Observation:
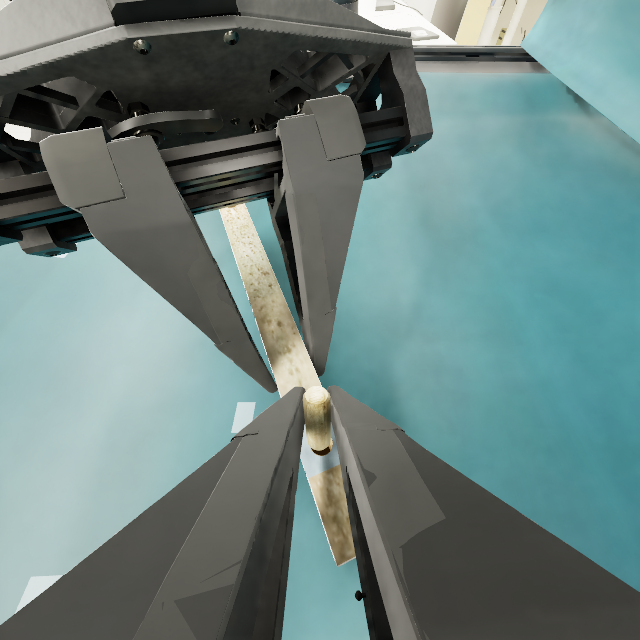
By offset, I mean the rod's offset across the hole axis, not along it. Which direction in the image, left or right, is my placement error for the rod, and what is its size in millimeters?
Left, 0.8 mm
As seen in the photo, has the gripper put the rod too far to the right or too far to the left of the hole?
It has put it too far to the left.
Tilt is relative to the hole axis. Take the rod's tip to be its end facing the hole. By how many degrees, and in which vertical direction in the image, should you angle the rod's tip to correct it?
17° up
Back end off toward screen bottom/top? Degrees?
Toward screen top, 17°
